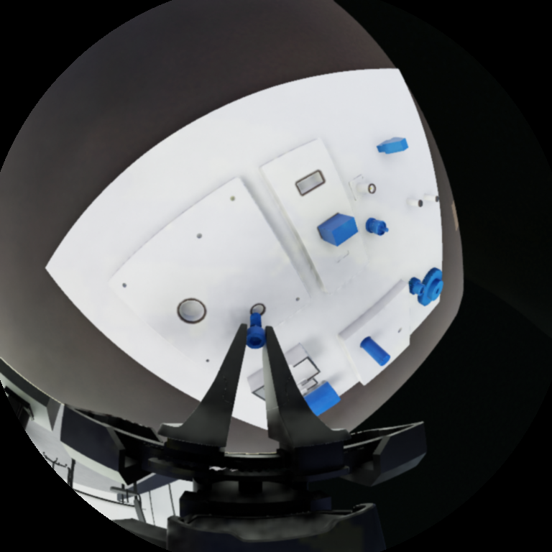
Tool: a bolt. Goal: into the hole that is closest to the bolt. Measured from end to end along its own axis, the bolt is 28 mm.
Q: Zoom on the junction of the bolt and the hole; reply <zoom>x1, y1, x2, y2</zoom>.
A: <zoom>210, 250, 310, 350</zoom>
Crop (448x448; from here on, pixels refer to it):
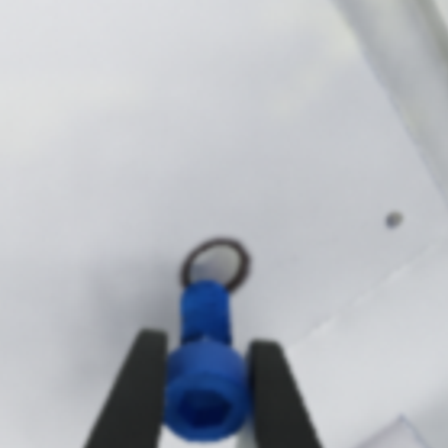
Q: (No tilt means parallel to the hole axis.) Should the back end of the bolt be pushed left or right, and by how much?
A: Right, 13.1°
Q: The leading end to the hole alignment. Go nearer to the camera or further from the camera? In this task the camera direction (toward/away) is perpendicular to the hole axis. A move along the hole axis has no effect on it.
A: further
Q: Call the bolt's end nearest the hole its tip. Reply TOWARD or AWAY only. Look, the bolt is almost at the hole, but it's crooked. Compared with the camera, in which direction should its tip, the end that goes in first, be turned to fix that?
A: TOWARD
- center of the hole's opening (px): [215, 270]
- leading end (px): [205, 299]
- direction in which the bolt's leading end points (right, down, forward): [-0.09, -0.35, 0.93]
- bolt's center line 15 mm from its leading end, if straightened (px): [231, 354]
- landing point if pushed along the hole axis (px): [193, 273]
